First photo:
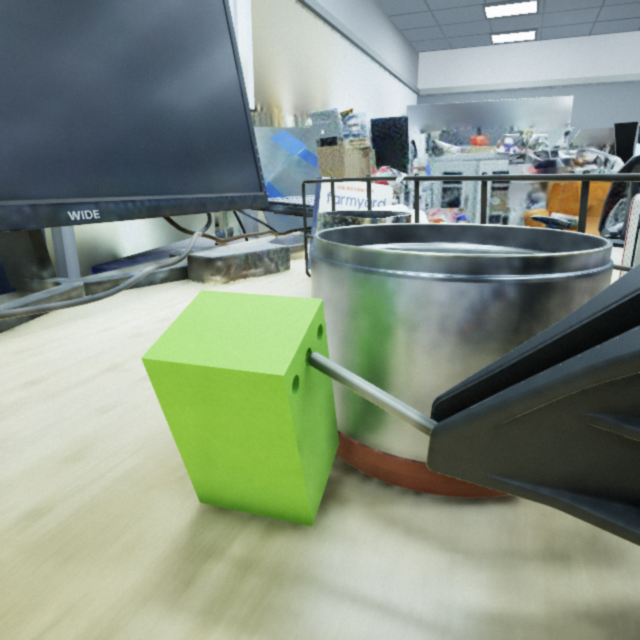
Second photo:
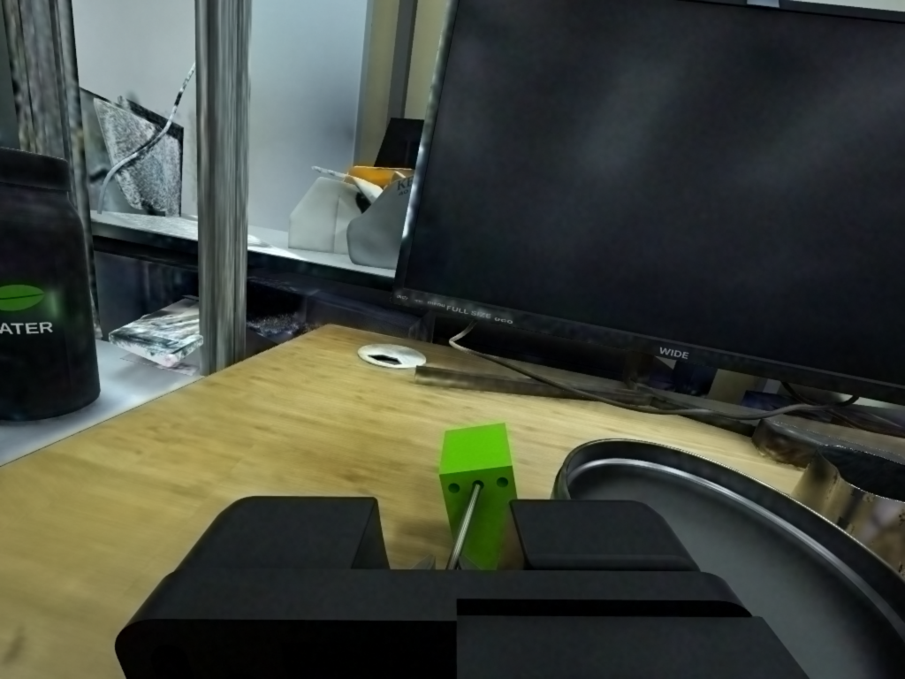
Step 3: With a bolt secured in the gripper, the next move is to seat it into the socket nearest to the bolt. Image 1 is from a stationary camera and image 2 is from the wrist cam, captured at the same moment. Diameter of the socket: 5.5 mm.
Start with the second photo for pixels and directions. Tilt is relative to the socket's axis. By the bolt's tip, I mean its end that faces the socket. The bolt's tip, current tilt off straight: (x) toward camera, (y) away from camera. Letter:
x
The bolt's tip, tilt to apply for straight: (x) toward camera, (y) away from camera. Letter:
y
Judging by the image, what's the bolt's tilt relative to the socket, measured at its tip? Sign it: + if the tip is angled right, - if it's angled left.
16°
